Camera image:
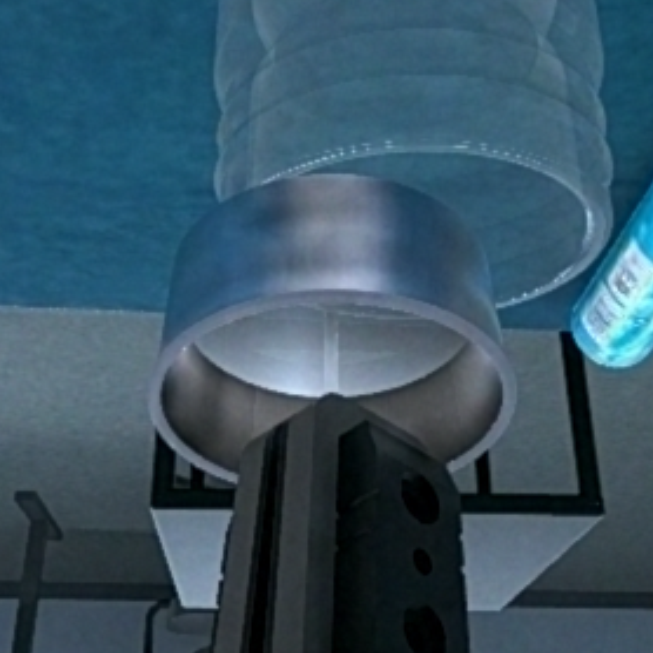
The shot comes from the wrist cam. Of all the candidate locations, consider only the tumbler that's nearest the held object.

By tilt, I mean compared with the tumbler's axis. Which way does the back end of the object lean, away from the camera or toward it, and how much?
Toward the camera, 13.3 degrees.
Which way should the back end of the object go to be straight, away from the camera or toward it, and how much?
Away from the camera, 13.3 degrees.
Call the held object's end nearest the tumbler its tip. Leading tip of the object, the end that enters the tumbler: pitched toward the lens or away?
Away
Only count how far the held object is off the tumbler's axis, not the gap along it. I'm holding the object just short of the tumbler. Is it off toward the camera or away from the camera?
It's off toward the camera.
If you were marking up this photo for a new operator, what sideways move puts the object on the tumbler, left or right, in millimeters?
Right, 13.0 mm
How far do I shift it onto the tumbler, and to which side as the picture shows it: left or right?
13.0 mm to the right
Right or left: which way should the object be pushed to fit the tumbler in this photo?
It should be pushed to the right.
